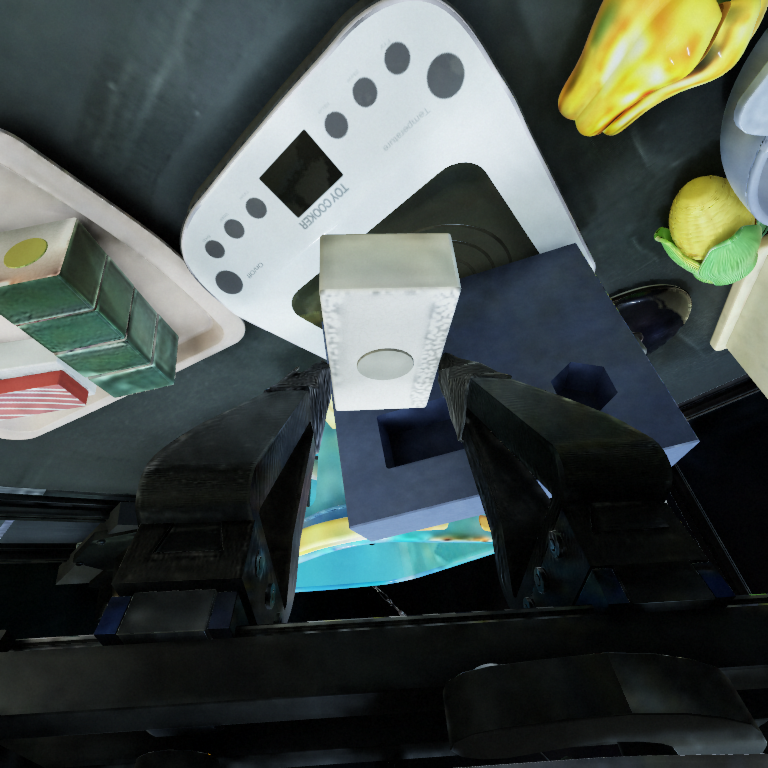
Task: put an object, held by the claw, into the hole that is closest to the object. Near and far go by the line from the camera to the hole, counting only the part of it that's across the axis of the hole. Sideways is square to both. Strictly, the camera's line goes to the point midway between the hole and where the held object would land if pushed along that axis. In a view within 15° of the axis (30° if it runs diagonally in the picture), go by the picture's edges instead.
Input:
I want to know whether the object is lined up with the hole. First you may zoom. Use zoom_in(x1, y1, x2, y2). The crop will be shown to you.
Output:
zoom_in(120, 220, 500, 600)
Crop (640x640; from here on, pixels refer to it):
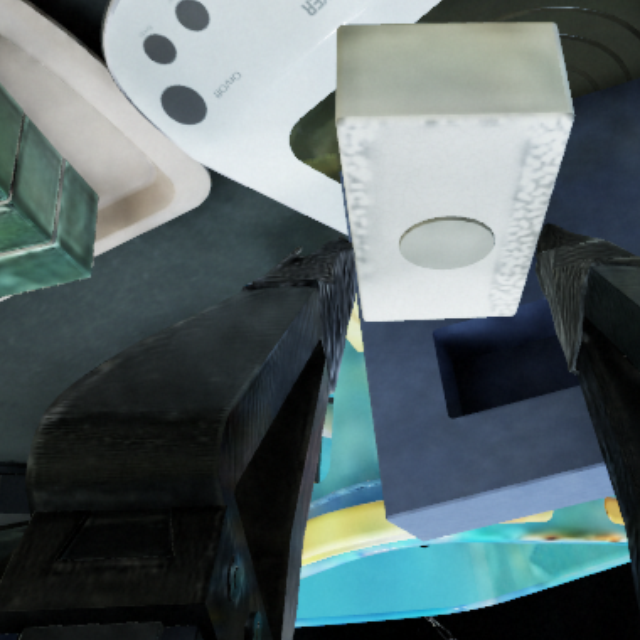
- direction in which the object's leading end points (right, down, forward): [-0.04, 0.48, 0.88]
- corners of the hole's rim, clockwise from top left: (431, 330), (578, 289), (607, 378), (449, 419)
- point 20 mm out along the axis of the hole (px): (502, 321)
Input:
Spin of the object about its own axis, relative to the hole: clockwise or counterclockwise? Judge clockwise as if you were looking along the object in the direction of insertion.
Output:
clockwise
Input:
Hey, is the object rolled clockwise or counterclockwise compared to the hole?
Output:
clockwise
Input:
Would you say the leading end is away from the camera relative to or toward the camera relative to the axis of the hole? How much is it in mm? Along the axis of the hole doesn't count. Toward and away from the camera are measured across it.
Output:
away, 15.1 mm
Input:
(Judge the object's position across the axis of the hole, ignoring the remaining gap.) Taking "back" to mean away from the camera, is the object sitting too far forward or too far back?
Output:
too far back
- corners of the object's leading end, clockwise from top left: (362, 246), (506, 242), (516, 317), (363, 323)
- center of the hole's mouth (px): (515, 353)
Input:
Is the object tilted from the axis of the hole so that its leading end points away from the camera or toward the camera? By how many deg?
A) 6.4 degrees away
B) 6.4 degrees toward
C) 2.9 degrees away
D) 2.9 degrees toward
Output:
A
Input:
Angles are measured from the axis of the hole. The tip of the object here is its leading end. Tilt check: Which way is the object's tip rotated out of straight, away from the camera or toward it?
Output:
The tip is rotated 6.4° away from the camera.
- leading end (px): (437, 281)
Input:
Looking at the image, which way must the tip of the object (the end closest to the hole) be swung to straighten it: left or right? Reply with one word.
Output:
right
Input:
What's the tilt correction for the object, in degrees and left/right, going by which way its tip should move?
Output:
14.9° right
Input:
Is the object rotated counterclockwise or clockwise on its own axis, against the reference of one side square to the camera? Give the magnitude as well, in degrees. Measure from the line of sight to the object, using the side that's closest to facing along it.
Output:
counterclockwise, 6.9 degrees
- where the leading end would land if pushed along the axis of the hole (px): (459, 323)
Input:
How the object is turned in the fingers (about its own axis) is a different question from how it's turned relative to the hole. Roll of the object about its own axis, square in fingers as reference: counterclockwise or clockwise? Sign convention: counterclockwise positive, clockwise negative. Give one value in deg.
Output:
1.1
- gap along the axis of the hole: 24.6 mm
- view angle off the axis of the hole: 24.0 degrees
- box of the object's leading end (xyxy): [362, 242, 516, 323]
